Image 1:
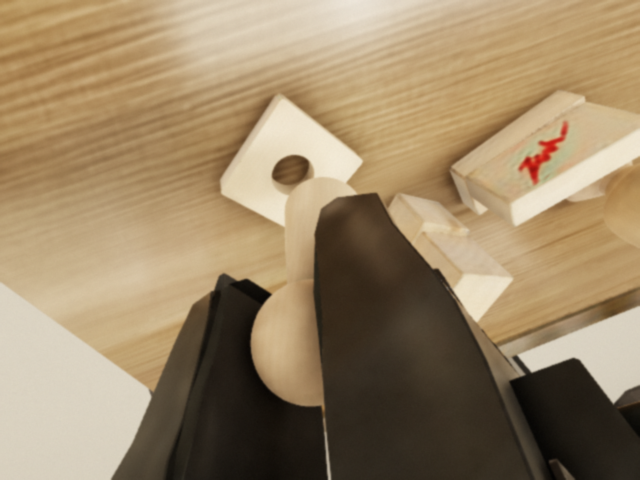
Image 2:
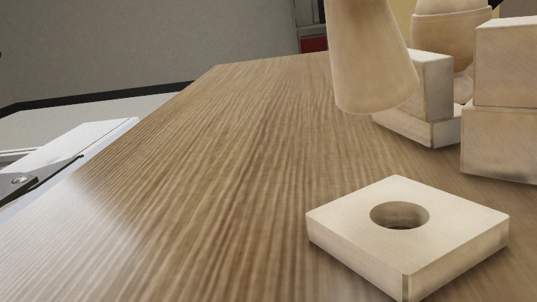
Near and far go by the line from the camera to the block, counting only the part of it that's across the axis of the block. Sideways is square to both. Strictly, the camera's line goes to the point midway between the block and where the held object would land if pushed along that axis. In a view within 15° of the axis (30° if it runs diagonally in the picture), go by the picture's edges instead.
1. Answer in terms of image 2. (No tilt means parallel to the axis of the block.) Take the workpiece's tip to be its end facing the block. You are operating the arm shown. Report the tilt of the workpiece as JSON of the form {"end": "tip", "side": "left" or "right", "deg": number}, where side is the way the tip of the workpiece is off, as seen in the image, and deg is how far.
{"end": "tip", "side": "right", "deg": 9}
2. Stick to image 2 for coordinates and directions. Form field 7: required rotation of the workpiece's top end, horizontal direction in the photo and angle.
Right, 9°
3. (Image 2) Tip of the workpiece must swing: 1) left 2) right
1
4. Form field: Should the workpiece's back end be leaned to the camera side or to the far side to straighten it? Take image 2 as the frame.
The back end should be leaned 17° to the far side.
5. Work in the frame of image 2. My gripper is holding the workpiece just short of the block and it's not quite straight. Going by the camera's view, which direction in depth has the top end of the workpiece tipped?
Toward the camera
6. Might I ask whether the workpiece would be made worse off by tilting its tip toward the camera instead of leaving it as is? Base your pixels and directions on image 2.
No
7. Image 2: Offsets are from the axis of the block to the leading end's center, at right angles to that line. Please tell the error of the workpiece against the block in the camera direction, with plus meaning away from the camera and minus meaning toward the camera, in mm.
+2.9 mm
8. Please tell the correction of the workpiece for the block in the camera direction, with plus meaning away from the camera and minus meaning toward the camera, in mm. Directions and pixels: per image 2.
-2.9 mm
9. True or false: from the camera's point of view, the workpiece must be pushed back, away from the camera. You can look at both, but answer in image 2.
False
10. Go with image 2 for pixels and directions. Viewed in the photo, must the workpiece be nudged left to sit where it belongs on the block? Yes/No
No
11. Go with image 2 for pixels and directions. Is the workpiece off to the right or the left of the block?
It's off to the left.
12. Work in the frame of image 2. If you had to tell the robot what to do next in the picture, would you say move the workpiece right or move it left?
I'd say move it right.
